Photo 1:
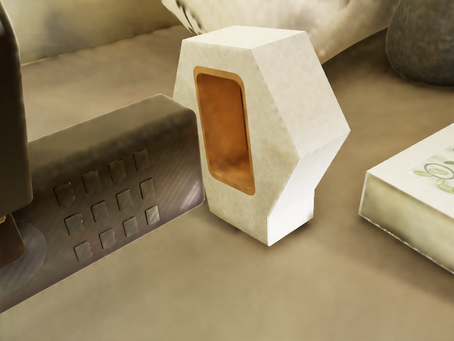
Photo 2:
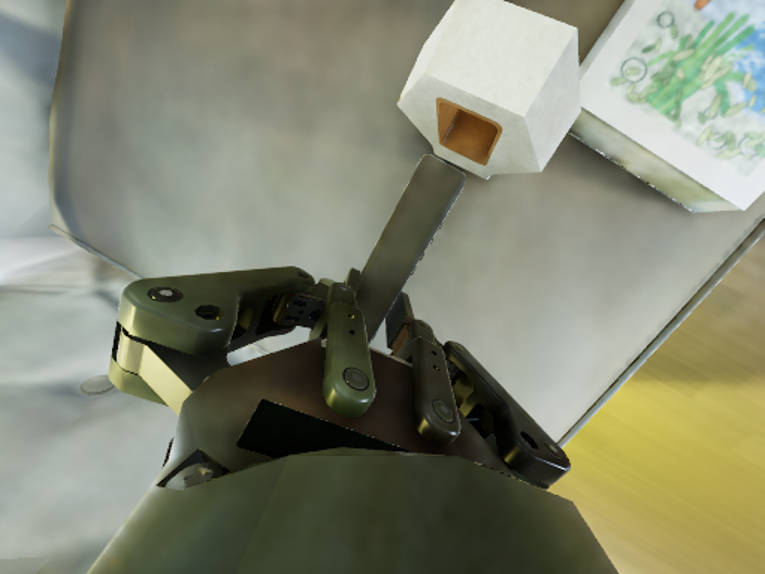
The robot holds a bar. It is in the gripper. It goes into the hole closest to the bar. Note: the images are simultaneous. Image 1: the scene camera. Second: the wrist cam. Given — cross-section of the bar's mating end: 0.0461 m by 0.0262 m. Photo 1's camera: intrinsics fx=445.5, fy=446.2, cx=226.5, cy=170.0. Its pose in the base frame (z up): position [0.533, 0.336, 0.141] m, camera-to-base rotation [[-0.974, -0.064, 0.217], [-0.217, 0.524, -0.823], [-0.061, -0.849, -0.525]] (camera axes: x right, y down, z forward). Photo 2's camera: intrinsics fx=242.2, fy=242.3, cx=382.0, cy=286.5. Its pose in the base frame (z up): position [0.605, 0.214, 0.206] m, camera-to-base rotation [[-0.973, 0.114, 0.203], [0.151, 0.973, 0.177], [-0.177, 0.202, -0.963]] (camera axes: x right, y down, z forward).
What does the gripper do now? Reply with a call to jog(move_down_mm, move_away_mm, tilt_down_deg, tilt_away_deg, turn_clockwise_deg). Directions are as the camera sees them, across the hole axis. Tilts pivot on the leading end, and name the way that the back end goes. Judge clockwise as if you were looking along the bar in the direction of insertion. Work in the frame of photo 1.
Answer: jog(0.1, -1.2, -1, -2, -8)
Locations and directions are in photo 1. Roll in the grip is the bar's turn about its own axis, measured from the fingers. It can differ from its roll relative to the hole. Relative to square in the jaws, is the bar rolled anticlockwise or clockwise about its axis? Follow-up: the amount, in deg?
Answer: Anticlockwise, 12°
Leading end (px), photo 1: (186, 148)
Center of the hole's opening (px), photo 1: (224, 131)
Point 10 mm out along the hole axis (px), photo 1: (206, 139)
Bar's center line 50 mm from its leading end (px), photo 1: (75, 198)
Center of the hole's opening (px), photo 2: (464, 137)
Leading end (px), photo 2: (443, 171)
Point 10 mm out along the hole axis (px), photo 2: (455, 155)
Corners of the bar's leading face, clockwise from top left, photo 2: (426, 150), (469, 174), (456, 187), (424, 169)
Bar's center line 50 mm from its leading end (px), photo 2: (401, 247)
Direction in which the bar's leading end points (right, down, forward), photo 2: [0.47, -0.83, -0.29]
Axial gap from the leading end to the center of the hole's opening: 20.1 mm
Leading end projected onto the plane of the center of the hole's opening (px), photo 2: (463, 136)
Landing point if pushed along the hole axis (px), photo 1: (222, 132)
